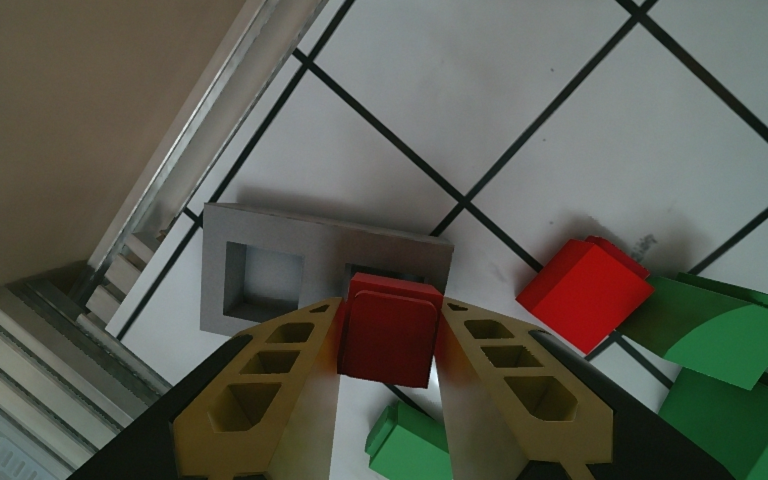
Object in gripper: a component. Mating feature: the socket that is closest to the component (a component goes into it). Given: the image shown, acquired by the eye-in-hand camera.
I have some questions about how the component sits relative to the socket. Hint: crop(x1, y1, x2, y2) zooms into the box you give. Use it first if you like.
crop(300, 200, 510, 410)
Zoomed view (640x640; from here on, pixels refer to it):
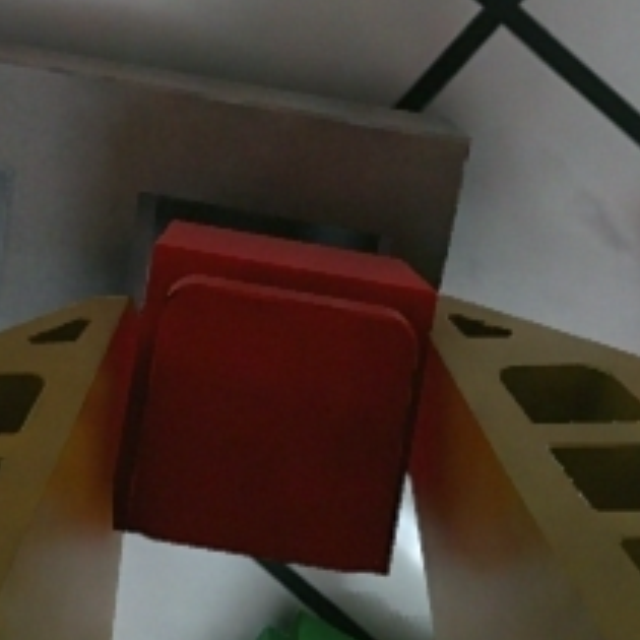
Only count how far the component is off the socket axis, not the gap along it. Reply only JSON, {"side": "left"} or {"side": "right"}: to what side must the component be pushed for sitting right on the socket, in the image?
{"side": "left"}
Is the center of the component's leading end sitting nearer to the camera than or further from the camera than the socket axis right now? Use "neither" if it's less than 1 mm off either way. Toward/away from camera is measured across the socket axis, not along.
Nearer
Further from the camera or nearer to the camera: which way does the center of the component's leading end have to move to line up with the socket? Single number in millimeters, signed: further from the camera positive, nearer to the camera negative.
1.6
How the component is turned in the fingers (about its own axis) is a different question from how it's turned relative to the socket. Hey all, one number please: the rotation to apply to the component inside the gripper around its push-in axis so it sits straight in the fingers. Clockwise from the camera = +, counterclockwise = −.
-10°
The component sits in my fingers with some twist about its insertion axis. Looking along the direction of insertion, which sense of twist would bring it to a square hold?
Counterclockwise
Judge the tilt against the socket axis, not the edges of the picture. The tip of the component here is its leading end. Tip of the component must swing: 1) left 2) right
2
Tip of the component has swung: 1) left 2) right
1
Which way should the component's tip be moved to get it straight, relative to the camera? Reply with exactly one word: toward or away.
toward
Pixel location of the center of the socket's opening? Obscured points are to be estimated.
(244, 333)
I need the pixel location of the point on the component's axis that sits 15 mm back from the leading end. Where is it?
(270, 396)
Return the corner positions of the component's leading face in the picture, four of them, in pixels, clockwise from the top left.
(172, 219), (402, 259), (362, 489), (131, 450)
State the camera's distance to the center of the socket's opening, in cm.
11.1 cm
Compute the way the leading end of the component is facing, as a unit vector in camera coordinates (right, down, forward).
[-0.01, 0.00, 1.00]
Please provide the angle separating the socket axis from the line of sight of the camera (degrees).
26
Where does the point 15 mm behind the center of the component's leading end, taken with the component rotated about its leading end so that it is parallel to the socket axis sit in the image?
(256, 415)
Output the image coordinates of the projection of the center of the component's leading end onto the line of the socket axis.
(237, 358)
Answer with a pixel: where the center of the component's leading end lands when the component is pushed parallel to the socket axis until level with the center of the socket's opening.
(272, 329)
